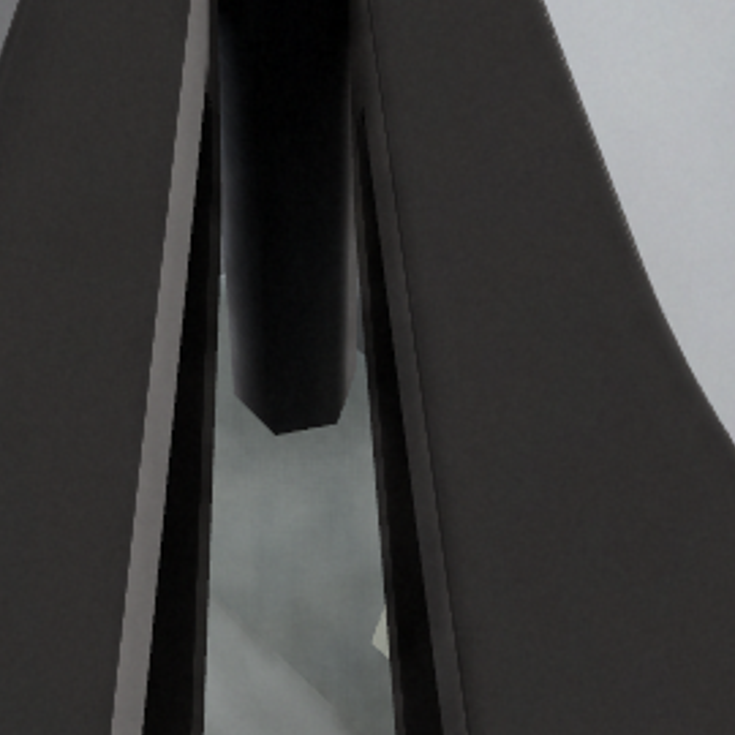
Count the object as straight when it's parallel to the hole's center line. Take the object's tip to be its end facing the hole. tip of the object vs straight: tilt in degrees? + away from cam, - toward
+13°
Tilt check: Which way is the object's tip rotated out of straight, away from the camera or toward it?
The tip is rotated 13° away from the camera.
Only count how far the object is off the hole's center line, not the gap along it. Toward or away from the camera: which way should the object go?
Toward the camera
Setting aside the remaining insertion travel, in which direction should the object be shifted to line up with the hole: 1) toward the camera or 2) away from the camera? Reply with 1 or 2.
1
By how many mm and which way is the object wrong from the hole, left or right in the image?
8.7 mm left
